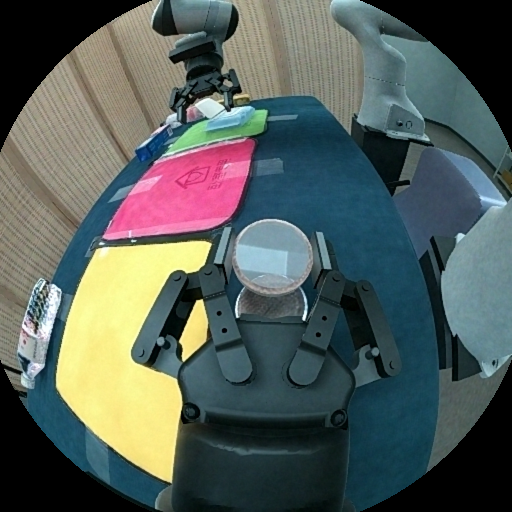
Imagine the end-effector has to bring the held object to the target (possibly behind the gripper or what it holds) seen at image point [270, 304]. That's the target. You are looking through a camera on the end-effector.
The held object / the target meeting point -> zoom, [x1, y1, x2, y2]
[170, 180, 370, 380]
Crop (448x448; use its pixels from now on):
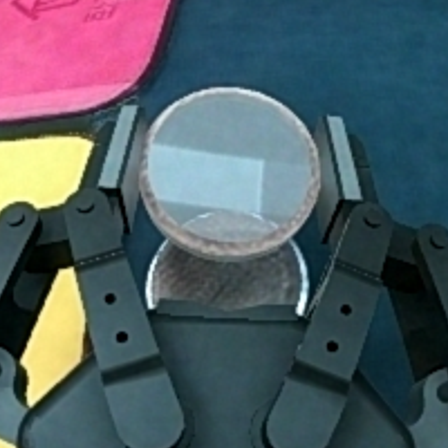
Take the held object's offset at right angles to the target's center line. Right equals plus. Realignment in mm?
-10.6 mm
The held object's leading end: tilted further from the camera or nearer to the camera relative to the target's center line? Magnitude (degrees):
11° further
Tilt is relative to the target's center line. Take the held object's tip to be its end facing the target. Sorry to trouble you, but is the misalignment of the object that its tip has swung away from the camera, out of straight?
Yes
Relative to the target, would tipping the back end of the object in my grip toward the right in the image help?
No
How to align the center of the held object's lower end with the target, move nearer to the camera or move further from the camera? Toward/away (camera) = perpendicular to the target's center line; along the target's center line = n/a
nearer
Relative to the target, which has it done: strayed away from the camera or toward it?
away
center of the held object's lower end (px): (228, 174)
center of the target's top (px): (224, 279)
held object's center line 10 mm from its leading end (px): (230, 162)
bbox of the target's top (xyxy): [149, 210, 303, 356]
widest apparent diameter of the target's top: 154 px
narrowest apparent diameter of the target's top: 142 px
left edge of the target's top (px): (150, 298)
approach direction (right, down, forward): [0.18, 0.54, 0.82]
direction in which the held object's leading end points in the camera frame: [0.02, 0.41, 0.91]
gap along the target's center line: 18.2 mm
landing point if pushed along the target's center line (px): (234, 200)
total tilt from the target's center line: 13°
